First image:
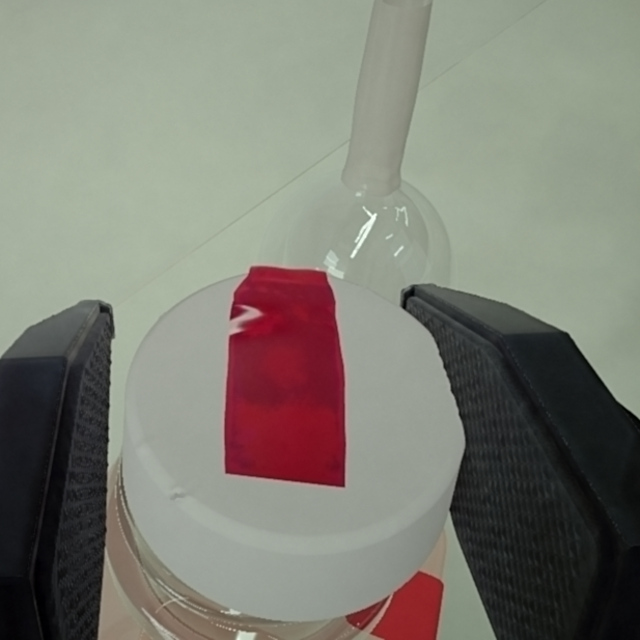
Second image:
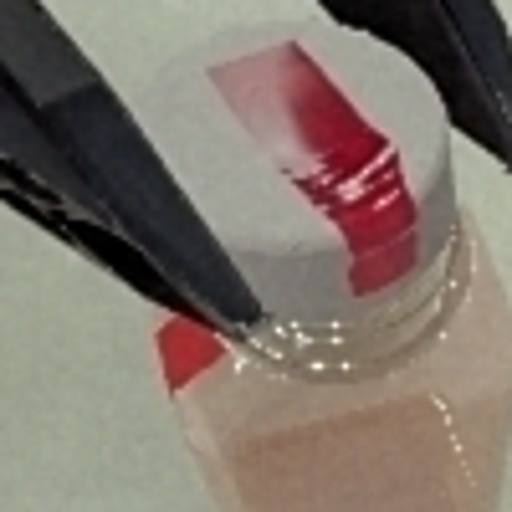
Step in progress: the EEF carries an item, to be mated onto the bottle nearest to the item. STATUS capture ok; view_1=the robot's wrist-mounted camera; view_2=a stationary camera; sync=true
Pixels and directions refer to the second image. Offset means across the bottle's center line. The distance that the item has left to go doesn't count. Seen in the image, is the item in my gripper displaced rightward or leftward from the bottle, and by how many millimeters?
Leftward, 3.1 mm
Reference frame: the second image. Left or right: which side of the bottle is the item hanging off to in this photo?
left
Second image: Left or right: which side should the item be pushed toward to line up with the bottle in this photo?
right
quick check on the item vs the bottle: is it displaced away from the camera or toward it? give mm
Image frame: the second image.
toward the camera, 1.0 mm
